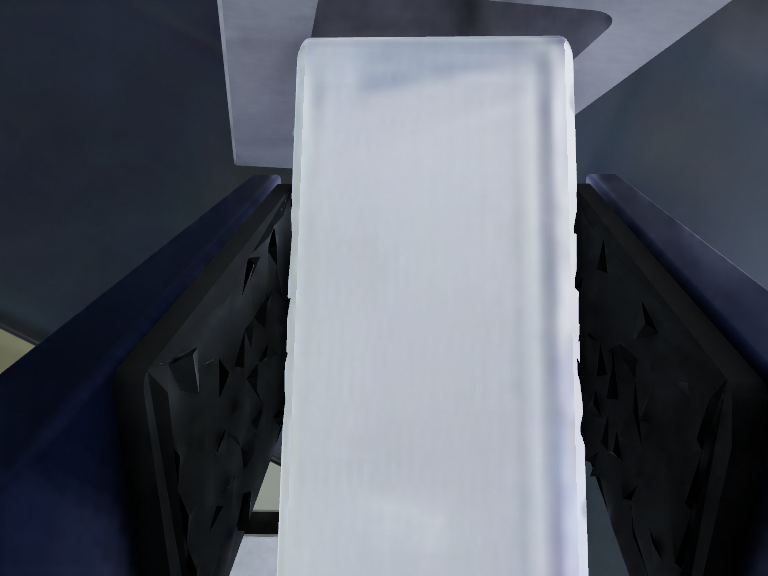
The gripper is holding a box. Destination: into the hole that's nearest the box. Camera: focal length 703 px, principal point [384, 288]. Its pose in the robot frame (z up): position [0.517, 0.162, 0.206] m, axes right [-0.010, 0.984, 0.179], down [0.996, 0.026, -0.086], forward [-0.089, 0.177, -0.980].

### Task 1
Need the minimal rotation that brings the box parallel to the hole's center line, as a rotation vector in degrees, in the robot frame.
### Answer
[0, 4, 1]

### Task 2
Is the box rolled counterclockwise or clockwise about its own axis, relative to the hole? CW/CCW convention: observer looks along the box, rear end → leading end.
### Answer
counterclockwise

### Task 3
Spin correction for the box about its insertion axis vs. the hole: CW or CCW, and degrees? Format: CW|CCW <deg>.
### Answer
CW 14

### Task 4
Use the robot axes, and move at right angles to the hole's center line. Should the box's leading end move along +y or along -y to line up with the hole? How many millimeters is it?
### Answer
-y, 2.5 mm

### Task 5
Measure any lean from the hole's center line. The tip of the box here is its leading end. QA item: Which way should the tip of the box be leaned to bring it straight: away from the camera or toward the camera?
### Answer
The tip should be leaned 4° toward the camera.

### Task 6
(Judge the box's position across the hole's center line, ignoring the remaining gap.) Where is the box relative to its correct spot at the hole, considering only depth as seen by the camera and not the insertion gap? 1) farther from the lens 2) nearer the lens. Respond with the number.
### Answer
1

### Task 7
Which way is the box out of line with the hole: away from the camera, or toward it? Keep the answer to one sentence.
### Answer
It is out of line away from the camera.

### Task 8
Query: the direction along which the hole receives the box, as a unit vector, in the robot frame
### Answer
[-1.00, 0.00, 0.00]

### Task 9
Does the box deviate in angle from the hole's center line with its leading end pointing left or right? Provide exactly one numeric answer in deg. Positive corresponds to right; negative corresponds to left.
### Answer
0

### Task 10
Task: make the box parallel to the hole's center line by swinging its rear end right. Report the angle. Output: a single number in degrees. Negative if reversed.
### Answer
0

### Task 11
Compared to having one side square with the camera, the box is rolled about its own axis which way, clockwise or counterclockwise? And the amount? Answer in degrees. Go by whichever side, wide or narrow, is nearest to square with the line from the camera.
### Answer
0°

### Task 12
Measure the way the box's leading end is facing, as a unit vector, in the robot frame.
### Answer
[-1.00, 0.02, -0.06]
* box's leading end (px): [431, 112]
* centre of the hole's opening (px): [418, 91]
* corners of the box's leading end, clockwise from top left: [301, 28], [566, 24], [513, 165], [348, 166]
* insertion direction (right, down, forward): [0.01, -1.00, 0.09]
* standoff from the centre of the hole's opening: 2.6 mm
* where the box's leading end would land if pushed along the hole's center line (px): [431, 96]
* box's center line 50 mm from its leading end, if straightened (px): [429, 425]
